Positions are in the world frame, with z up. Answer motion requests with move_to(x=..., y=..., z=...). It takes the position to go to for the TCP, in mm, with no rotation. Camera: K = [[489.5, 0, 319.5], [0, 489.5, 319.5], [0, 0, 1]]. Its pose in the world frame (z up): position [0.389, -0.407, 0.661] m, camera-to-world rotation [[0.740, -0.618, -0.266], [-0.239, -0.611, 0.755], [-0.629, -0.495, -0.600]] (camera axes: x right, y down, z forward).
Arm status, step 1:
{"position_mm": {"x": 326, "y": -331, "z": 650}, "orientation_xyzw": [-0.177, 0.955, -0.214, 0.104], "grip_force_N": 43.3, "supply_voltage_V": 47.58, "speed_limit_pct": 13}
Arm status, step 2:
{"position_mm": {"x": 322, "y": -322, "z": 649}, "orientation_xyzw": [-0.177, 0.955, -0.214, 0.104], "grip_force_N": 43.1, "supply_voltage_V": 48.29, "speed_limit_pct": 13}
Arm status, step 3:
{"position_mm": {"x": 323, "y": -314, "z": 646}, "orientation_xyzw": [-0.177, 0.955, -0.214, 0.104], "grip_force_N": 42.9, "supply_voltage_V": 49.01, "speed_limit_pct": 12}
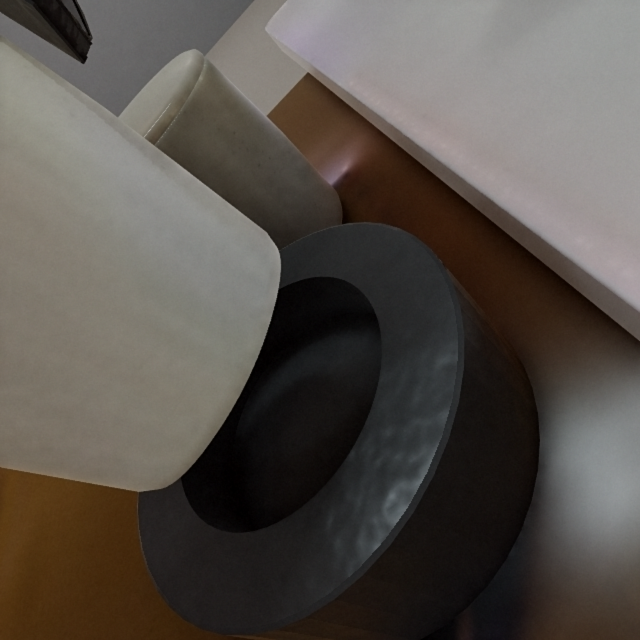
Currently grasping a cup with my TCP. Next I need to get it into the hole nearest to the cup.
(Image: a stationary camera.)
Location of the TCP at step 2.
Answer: {"x": 322, "y": -322, "z": 649}

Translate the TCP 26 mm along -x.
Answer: move_to(x=297, y=-314, z=646)
